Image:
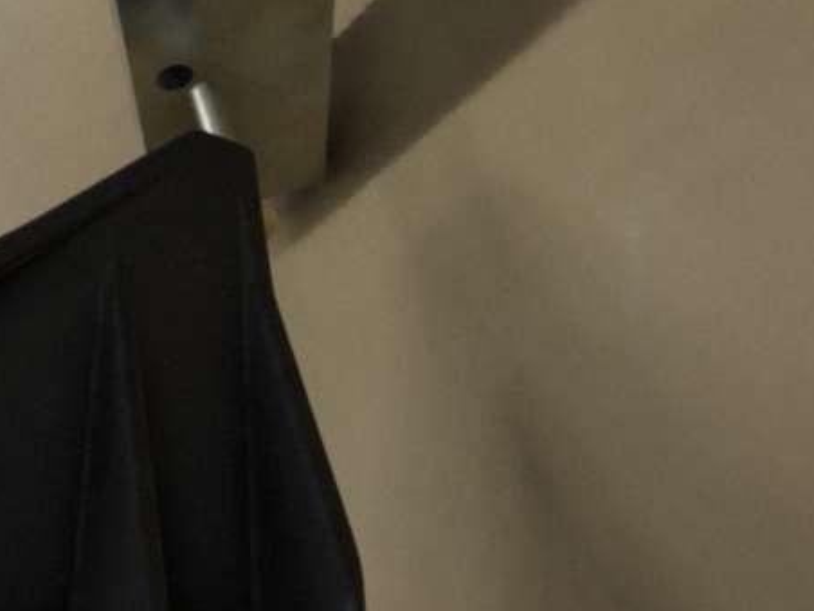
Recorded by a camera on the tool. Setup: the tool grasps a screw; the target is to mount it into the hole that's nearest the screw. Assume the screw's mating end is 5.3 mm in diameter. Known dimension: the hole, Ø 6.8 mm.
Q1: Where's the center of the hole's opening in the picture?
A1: (174, 77)
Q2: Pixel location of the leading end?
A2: (201, 87)
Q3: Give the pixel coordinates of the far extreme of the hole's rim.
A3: (178, 89)
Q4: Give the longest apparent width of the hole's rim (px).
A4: 39 px
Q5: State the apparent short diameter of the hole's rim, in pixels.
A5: 24 px
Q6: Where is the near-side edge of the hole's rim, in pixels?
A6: (170, 66)
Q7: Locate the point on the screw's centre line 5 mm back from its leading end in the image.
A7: (210, 112)
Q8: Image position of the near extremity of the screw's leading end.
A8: (199, 81)
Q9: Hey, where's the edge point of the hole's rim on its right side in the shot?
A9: (193, 71)
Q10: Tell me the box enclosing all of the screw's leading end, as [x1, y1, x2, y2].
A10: [187, 79, 216, 95]
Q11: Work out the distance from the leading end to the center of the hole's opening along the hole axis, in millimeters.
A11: 4 mm
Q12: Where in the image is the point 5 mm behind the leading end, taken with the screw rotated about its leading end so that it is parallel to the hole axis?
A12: (208, 109)
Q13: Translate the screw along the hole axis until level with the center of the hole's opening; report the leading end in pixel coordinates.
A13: (195, 68)
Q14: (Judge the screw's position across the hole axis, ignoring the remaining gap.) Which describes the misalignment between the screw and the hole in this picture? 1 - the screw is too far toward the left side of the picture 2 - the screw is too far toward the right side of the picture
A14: 2
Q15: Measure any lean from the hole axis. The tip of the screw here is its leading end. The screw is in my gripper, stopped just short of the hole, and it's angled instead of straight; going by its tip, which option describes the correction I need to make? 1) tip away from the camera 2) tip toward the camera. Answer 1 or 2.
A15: 1
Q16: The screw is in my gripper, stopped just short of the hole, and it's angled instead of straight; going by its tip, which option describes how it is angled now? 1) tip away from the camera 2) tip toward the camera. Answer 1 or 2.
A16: 2
